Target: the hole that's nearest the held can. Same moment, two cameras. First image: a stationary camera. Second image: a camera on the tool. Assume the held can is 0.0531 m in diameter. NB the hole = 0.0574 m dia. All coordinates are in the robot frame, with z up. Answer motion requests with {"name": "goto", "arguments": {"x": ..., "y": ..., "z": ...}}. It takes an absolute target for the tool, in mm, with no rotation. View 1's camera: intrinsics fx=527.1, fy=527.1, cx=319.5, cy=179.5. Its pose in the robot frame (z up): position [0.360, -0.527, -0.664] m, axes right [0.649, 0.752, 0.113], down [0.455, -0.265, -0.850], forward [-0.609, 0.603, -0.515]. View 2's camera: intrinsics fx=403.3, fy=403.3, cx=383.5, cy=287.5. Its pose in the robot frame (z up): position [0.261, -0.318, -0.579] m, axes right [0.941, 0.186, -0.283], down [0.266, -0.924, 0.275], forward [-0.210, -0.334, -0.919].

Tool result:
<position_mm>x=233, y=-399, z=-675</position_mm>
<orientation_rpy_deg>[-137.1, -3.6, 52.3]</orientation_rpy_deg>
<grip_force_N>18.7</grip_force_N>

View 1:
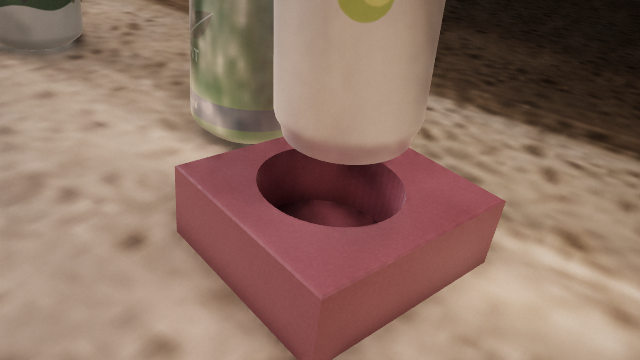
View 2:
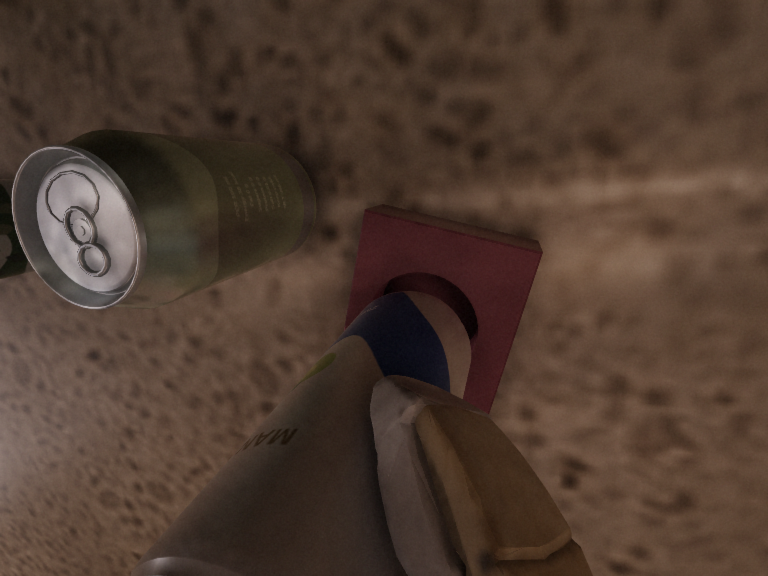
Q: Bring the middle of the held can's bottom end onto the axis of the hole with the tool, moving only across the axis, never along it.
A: {"name": "goto", "arguments": {"x": 232, "y": -402, "z": -675}}
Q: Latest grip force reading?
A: 18.7 N
